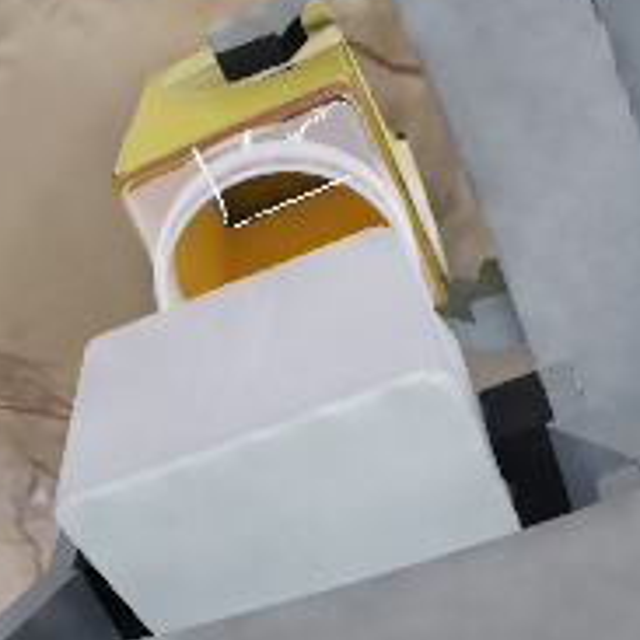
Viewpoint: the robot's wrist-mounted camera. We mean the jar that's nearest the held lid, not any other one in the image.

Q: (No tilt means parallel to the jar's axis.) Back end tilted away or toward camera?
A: away
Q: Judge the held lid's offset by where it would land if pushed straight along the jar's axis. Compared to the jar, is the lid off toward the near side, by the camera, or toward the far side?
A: Toward the far side, 4.6 mm.
